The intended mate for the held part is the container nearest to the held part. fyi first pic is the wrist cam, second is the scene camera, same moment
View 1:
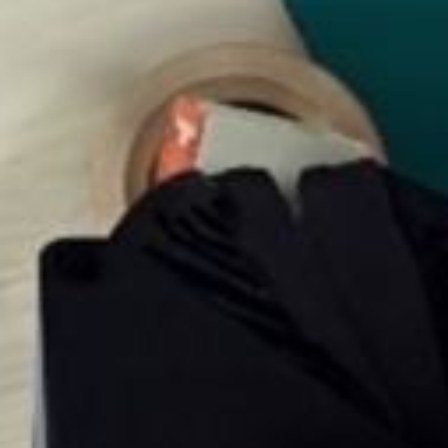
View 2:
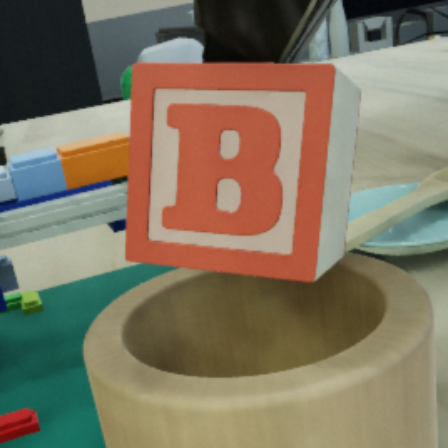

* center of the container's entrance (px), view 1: [236, 185]
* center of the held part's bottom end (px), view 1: [235, 184]
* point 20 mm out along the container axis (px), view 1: [234, 182]
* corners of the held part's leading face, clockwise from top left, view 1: [176, 94], [330, 128], [293, 272], [141, 239]
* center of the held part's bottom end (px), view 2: [242, 258]
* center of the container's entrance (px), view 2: [249, 308]
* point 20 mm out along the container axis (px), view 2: [233, 195]
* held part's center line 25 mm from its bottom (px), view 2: [254, 101]
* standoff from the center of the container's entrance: 0.009 m
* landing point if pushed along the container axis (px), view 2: [249, 308]
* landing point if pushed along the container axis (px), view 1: [236, 185]
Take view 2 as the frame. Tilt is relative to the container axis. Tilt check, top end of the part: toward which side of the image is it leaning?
Right
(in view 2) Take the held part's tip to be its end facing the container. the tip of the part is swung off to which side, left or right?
left
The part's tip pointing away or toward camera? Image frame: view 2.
toward
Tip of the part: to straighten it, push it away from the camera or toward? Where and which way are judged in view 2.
Away
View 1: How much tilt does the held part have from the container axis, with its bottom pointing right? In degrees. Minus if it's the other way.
-12
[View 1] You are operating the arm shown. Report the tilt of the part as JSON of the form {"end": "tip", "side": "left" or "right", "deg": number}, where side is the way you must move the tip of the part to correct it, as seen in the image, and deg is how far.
{"end": "tip", "side": "right", "deg": 12}
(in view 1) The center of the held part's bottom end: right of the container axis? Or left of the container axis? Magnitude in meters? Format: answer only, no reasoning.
0.000 m
